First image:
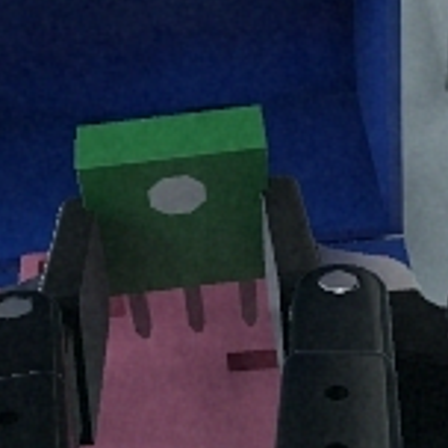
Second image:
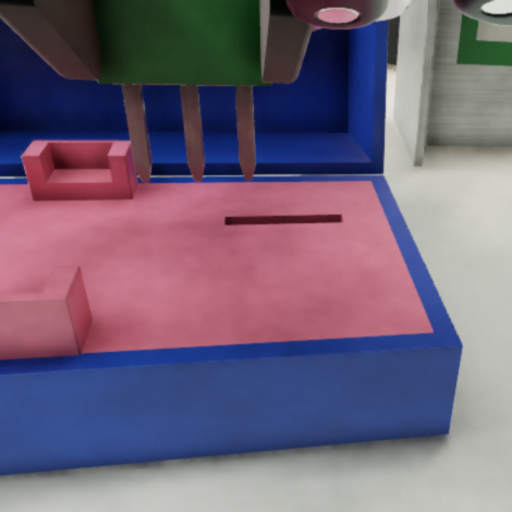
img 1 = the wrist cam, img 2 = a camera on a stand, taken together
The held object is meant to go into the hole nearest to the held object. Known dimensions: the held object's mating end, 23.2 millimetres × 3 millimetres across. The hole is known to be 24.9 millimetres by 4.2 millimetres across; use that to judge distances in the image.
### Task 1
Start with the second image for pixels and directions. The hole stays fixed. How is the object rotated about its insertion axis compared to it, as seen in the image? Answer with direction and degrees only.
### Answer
counterclockwise 3 degrees

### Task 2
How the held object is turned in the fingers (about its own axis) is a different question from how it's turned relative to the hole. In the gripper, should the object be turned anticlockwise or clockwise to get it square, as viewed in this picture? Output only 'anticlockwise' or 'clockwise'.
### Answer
clockwise

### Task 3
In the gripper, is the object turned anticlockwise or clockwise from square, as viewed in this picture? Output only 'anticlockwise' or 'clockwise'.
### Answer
anticlockwise

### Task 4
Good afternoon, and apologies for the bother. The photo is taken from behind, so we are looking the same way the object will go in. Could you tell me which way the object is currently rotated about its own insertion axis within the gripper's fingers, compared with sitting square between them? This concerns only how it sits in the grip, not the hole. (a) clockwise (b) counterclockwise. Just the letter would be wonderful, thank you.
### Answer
b

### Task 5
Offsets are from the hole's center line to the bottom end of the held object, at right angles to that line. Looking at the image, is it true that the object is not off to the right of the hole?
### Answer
Yes

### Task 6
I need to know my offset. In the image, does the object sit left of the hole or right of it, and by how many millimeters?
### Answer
Left of it, 17 mm
